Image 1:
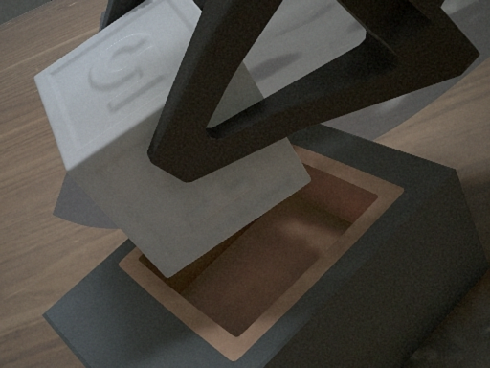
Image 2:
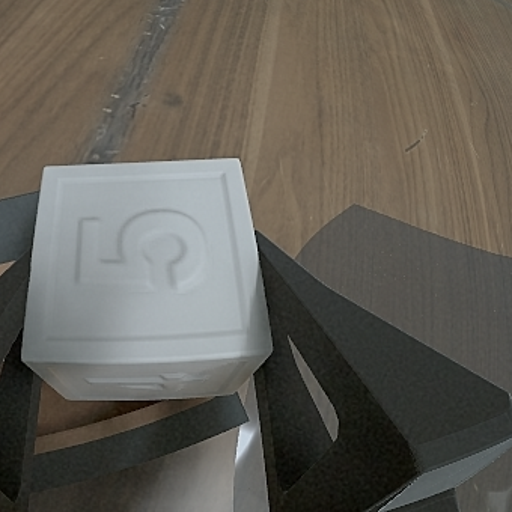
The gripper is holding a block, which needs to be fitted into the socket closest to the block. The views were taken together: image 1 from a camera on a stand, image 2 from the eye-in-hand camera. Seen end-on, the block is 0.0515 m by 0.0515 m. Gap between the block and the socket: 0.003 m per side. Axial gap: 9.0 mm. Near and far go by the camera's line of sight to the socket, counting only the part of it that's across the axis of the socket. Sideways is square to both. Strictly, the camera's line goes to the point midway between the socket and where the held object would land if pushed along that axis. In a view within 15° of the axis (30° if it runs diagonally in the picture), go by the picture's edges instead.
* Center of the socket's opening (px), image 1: [250, 229]
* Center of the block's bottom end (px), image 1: [211, 182]
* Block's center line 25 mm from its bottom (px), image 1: [172, 130]
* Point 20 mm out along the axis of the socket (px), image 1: [221, 182]
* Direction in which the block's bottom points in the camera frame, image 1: [0.42, 0.61, 0.68]
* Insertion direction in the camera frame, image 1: [0.42, 0.71, 0.57]
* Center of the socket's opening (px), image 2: [86, 337]
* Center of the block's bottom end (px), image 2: [148, 323]
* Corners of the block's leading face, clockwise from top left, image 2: [73, 256], [218, 250], [234, 395], [65, 400]
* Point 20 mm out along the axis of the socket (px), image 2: [86, 321]
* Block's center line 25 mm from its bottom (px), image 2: [146, 294]
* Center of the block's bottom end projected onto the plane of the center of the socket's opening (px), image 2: [144, 330]
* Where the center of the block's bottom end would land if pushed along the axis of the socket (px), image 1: [223, 202]

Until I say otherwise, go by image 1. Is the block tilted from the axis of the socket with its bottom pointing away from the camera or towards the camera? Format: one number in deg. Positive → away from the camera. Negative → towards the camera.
+8

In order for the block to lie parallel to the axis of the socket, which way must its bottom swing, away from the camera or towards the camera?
Towards

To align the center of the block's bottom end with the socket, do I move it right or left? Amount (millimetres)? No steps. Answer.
2.8 mm right

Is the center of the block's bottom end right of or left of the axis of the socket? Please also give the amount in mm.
2.8 mm left

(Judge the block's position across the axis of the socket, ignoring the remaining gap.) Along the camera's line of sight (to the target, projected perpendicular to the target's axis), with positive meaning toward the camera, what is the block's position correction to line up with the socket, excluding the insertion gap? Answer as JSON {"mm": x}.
{"mm": 19.6}

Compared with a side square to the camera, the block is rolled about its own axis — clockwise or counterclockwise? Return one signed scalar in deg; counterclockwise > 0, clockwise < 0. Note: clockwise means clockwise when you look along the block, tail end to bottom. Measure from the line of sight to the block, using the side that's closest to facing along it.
-3

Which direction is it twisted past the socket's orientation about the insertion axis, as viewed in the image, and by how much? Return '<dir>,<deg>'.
clockwise,18
